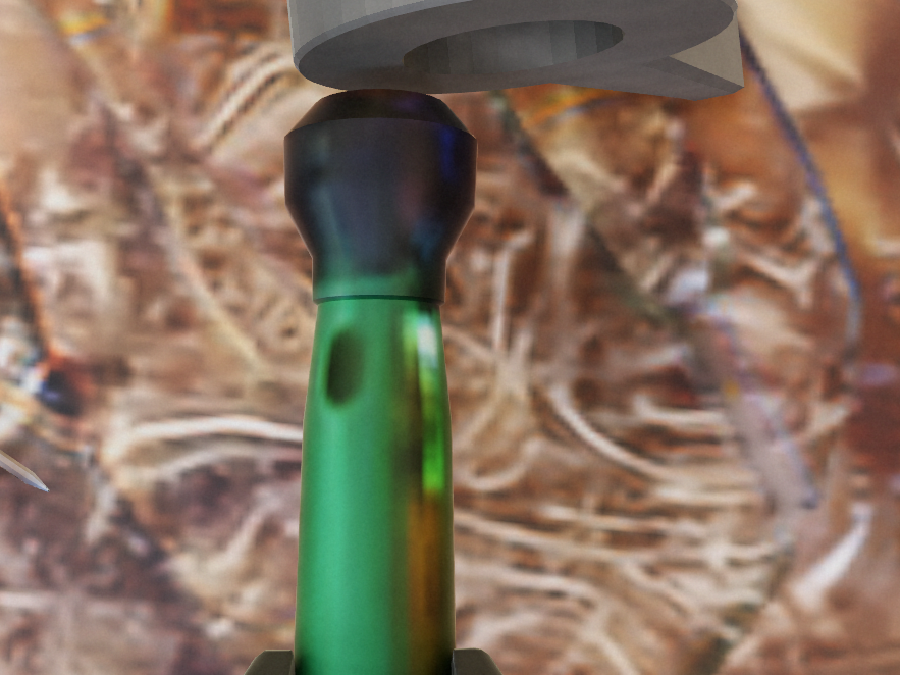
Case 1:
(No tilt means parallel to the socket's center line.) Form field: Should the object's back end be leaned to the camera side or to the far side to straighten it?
The back end should be leaned 7° to the far side.

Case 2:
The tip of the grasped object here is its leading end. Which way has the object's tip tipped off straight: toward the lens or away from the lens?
Away from the lens, by 7°.

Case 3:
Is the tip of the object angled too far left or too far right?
Too far right

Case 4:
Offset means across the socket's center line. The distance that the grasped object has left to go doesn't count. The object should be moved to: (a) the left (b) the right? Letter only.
b

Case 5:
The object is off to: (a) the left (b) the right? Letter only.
a
